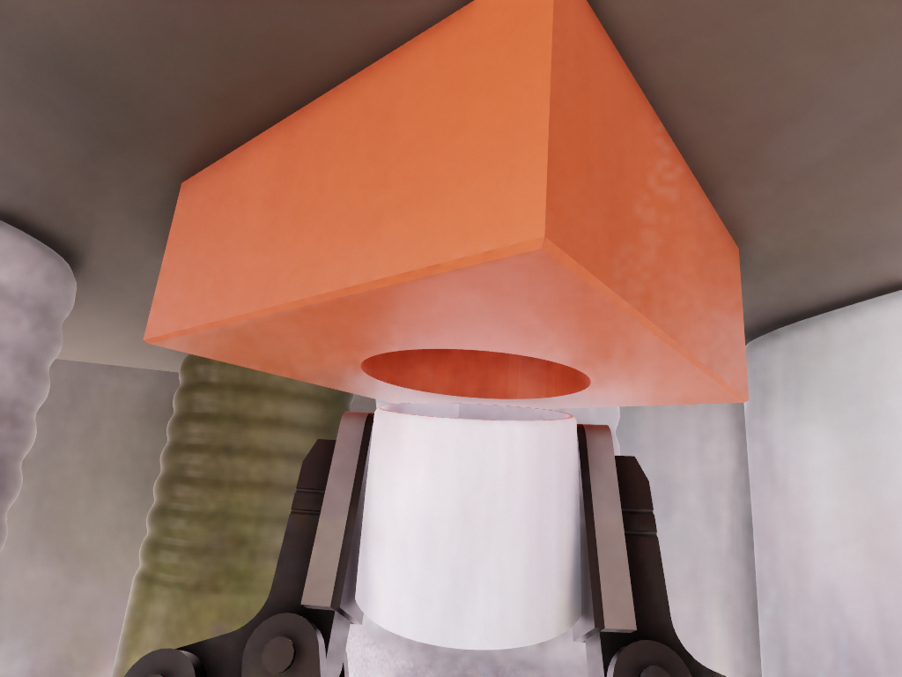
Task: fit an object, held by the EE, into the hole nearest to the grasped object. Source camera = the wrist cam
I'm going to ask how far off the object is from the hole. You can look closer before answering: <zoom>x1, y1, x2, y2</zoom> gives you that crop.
<zoom>260, 230, 670, 640</zoom>
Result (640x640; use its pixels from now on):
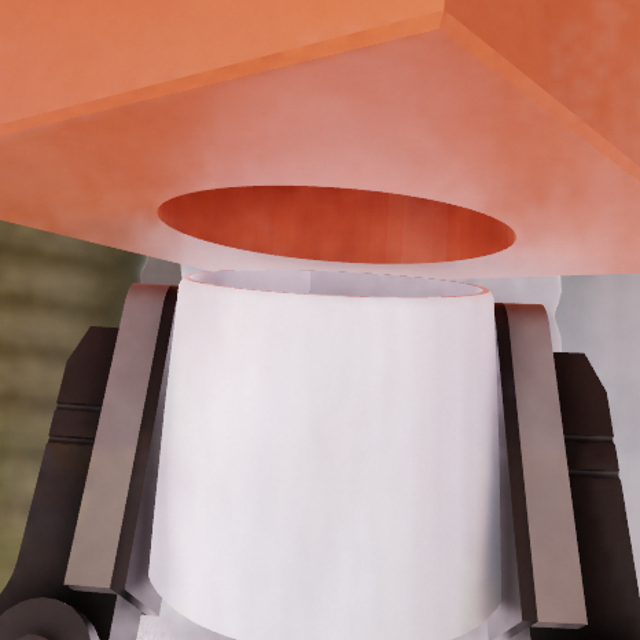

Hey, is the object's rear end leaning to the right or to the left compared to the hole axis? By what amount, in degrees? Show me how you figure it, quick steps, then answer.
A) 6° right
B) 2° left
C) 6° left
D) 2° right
Leading end at (335, 281)
30 mm back along its center line: (325, 520)
If it were straight, that would be at (317, 533)
The difference has a component of 7.8 px to the right
At about 8.18 px/mm, that's 7.8 / 8.18 = 1.0 mm
Its rear end leans asin(1.0 / 30) = 2° that way, so its leading end points to the left
Answer: D

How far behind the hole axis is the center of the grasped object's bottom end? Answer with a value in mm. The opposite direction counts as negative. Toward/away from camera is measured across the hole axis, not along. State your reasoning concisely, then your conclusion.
Leading end at (335, 281), hole at (334, 232)
Gap along the axis ≈ 5.6 mm
Pushed straight in, it lands at (338, 238)
Its miss has a component of 5.8 px away from the viewer
Scale that way ≈ 1.56 px/mm
Offset = 5.8 / 1.56 = 3.7 mm
Answer: 3.7

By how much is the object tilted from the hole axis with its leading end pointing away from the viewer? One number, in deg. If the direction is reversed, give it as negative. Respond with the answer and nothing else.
-13

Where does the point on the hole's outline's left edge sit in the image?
(159, 219)

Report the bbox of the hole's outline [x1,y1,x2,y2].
[158, 185, 516, 264]

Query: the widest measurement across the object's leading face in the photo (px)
314 px

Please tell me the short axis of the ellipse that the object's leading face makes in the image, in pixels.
26 px

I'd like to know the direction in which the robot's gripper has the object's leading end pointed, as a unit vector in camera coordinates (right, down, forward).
[0.04, -1.00, 0.05]
